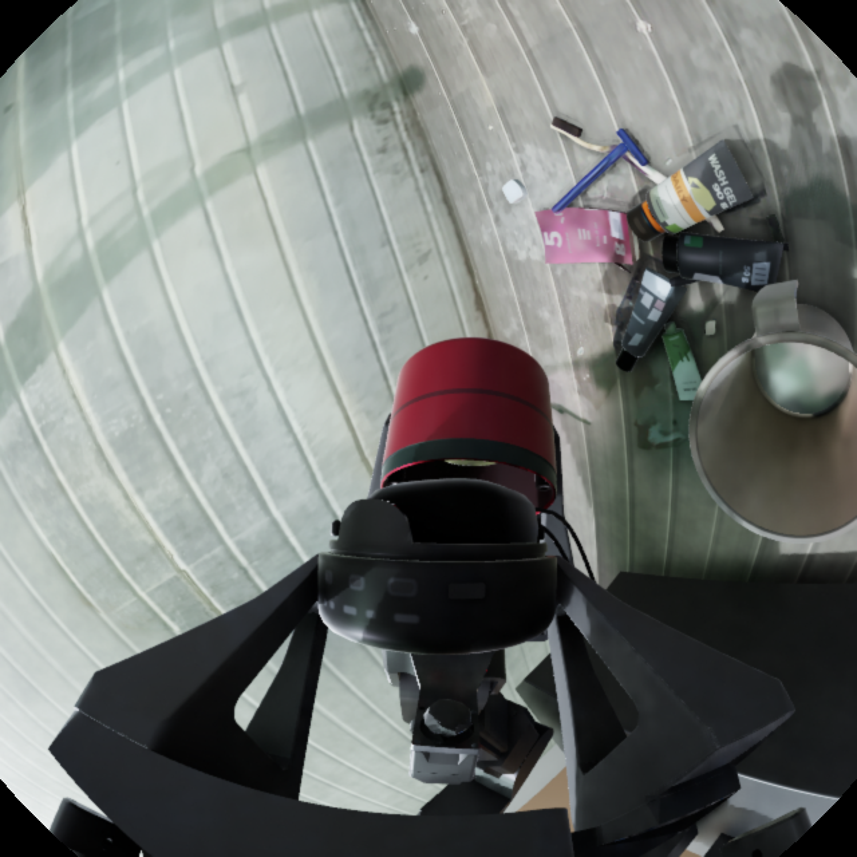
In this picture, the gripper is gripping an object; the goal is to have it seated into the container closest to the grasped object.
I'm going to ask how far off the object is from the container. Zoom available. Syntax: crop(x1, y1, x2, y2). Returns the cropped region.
crop(130, 220, 630, 720)
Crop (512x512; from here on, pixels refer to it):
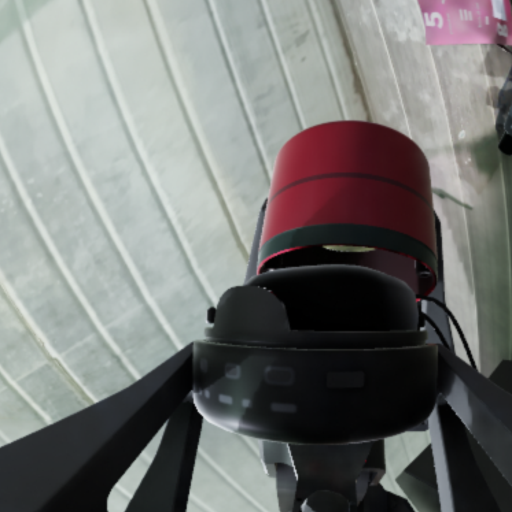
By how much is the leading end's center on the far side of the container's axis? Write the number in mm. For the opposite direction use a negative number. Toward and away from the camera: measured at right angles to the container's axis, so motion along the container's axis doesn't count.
-28.5
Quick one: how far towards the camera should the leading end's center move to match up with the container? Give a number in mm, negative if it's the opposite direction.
-28.5
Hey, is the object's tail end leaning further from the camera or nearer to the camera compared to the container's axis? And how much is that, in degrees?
Further, 14°
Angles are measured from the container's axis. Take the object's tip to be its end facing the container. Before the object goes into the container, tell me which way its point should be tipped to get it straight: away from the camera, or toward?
Away
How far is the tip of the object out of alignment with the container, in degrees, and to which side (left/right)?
3 degrees, left
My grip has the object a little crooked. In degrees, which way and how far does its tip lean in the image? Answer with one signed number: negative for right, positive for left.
3°
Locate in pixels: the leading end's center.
(330, 271)
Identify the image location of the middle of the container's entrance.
(346, 285)
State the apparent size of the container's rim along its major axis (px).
174 px
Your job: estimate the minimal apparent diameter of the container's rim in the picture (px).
65 px
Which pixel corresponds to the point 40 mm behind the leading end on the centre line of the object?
(328, 409)
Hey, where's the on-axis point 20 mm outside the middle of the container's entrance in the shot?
(343, 338)
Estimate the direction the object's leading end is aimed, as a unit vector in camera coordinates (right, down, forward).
[0.02, -0.95, 0.30]
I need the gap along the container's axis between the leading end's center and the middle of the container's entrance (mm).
7.1 mm
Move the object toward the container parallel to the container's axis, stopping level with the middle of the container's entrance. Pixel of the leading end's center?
(332, 249)
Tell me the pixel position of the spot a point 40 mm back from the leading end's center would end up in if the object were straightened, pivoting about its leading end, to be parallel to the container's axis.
(318, 412)
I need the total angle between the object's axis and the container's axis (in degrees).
14°
